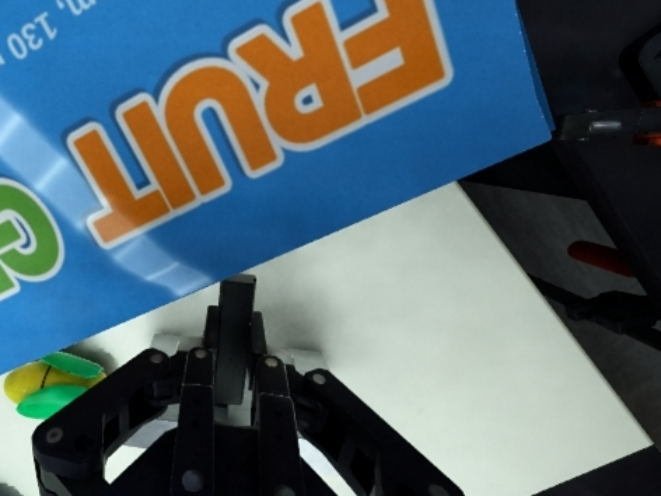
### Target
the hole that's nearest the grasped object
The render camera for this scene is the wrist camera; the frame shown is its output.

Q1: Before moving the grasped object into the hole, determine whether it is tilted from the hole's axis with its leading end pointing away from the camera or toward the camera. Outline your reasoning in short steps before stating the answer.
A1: If it were straight, the grasped object would be seen about 52° from end-on
It's seen about 55° from end-on
Its tail end leans 55 - 52 = 3° away from the camera, so its leading end points toward the camera
Answer: toward

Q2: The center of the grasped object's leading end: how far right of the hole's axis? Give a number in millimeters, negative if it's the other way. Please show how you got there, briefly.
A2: Leading end at (226, 394), hole at (210, 403)
Gap along the axis ≈ 10.0 mm
Pushed straight in, it lands at (224, 409)
Its miss has a component of 15.2 px right
Scale that way ≈ 1.78 px/mm
Offset = 15.2 / 1.78 = 8.5 mm
Answer: 8.5

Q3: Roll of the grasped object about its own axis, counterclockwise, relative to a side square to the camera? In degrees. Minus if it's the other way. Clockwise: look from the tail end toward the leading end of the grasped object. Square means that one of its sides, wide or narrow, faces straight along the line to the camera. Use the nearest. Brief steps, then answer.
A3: Across its leading end, its midline runs from (209, 391) to (243, 396)
Square to the camera, that would run from (209, 391) to (243, 397)
So it's rolled about 2° counterclockwise
Answer: 2

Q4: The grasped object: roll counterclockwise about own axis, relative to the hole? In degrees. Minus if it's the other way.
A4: -2

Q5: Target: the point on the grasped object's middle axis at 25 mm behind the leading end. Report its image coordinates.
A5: (230, 353)

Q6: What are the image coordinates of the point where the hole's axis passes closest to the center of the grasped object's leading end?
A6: (211, 388)
